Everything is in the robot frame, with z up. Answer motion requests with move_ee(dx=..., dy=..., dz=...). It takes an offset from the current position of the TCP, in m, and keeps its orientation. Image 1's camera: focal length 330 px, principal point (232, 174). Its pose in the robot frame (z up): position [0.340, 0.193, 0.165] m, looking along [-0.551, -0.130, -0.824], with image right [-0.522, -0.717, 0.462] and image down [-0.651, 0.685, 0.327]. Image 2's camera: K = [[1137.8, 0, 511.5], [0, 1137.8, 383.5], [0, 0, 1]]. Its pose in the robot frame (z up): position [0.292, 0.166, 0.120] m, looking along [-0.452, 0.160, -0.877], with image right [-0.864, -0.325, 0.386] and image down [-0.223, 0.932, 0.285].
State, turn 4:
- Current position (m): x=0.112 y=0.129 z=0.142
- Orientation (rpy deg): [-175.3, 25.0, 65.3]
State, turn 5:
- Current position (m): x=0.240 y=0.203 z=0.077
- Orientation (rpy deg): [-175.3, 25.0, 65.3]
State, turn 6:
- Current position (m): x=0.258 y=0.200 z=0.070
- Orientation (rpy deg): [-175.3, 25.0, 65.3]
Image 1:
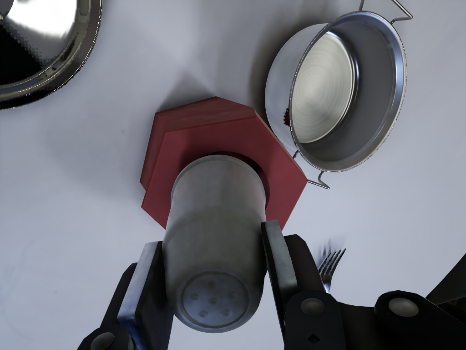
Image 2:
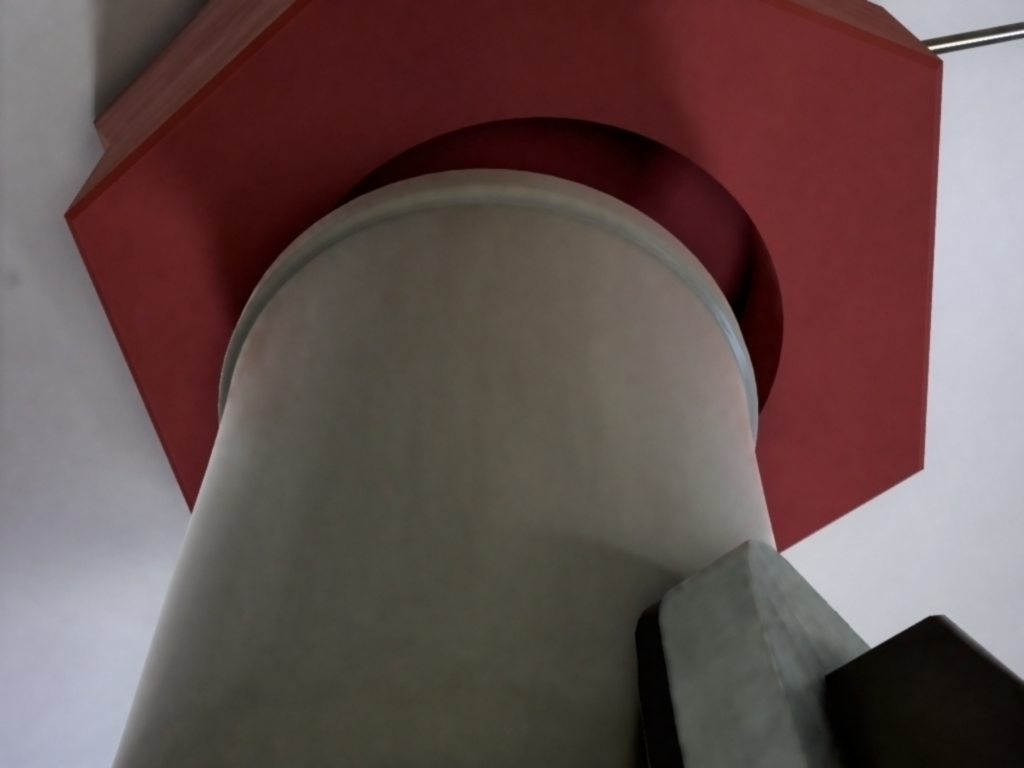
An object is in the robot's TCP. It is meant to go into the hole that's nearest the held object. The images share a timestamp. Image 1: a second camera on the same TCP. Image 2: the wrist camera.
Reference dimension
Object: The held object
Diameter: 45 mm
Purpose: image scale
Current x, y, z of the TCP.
x=0.258 y=0.200 z=0.070

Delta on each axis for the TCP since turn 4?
x=0.146 y=0.071 z=-0.072

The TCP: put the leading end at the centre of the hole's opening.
move_ee(dx=-0.008, dy=-0.004, dz=-0.010)
